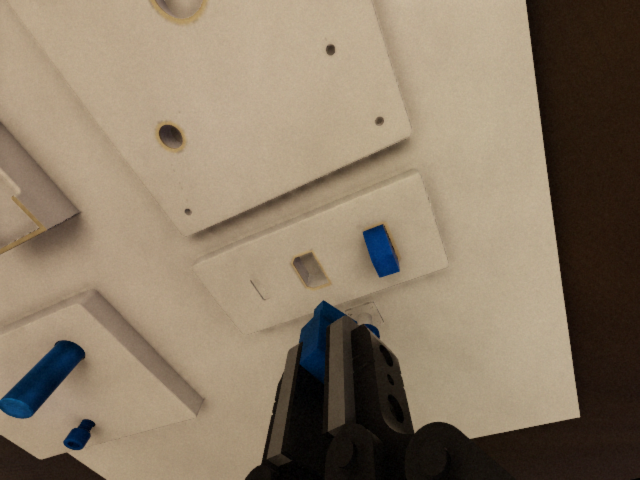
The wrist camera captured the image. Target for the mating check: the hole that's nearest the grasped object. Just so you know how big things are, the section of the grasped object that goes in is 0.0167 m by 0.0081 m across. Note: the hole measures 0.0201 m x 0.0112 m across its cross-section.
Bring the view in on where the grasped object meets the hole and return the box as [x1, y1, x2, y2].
[240, 220, 380, 360]
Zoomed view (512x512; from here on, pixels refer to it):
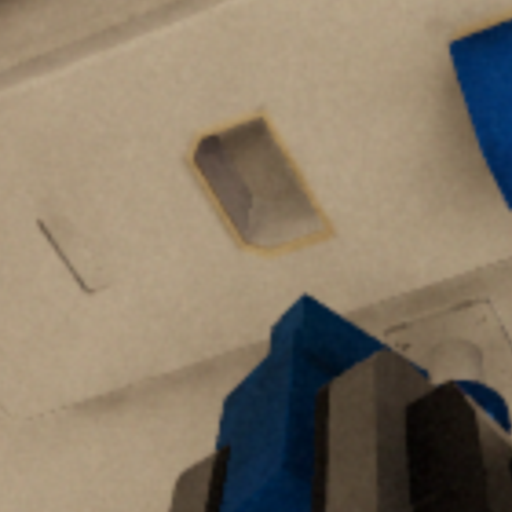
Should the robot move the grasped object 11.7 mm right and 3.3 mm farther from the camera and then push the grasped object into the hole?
No. That move goes the wrong way. Turn the grasped object 28 degrees clockwise, as seen from its tail end. Move the grasped object 11.7 mm left and 3.3 mm farther from the camera. Then guide it straight in.
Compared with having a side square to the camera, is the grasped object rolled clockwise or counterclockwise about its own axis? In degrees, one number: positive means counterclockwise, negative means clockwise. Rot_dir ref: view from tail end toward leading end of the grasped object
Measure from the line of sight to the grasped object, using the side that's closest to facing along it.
-36
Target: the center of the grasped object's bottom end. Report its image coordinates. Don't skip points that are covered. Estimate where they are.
(345, 355)
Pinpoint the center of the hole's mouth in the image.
(257, 190)
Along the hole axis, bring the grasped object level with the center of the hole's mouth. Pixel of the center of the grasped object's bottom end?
(346, 175)
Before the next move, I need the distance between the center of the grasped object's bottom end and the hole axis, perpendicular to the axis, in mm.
12.1 mm
